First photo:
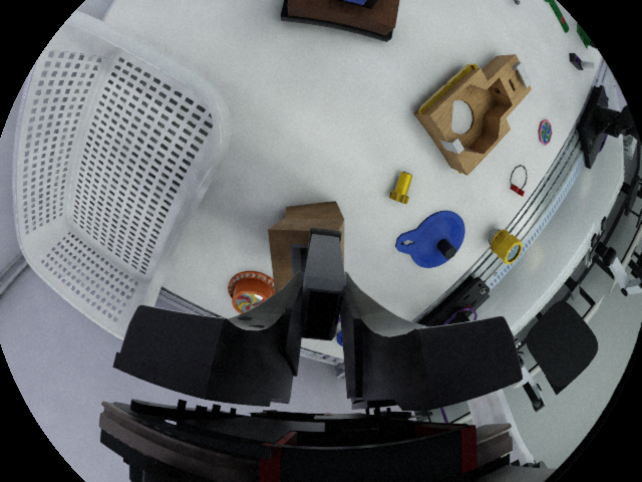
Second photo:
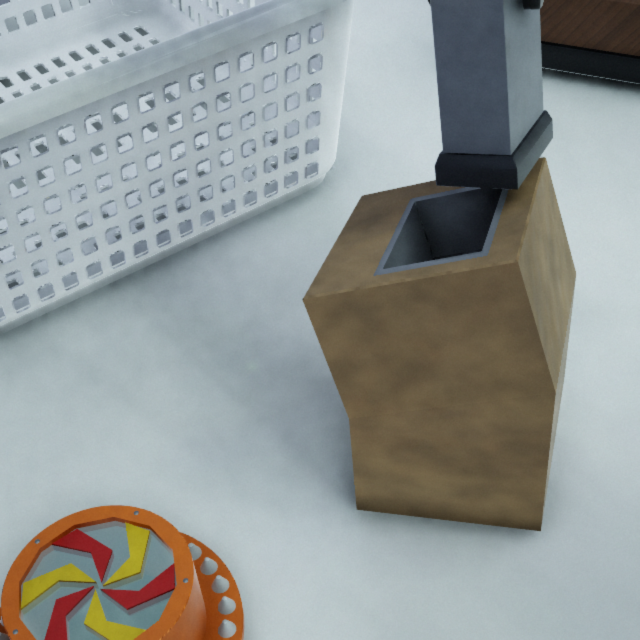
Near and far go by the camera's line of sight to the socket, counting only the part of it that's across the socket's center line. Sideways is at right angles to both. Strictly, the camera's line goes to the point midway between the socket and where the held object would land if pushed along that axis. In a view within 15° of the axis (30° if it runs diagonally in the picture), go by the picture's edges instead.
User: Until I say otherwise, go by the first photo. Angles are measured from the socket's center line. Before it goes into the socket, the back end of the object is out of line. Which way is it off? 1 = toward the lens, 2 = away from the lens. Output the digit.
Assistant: 1
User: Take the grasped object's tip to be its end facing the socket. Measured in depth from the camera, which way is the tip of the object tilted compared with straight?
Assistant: Away from the camera
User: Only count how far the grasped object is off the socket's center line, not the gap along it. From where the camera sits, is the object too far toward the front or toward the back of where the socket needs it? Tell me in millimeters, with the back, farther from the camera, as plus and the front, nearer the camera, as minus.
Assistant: -27.1 mm
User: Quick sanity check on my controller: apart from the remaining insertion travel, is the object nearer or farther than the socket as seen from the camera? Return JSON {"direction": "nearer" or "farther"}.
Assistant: {"direction": "nearer"}
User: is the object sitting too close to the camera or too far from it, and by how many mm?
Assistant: too close to the camera, 27.1 mm
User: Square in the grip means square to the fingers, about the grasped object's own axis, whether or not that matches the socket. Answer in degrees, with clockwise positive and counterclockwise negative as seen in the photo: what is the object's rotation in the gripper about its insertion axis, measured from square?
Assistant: +7°
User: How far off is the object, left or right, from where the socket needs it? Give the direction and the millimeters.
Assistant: 1.6 mm right
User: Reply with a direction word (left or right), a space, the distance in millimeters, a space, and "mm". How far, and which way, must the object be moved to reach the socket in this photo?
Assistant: left 1.6 mm
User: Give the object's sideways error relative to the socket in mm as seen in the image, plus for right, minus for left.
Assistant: +1.6 mm
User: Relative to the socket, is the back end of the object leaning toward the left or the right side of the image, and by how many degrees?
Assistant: Toward the right side, 10 degrees
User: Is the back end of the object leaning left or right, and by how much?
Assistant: Right, 10°
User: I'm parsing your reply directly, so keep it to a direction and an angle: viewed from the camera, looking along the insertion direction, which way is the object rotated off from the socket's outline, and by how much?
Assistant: clockwise 8°
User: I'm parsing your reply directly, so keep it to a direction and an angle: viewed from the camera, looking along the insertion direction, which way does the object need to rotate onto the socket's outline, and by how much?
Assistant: counterclockwise 8°
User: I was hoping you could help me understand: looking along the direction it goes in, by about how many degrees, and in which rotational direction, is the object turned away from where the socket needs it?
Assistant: 8° clockwise
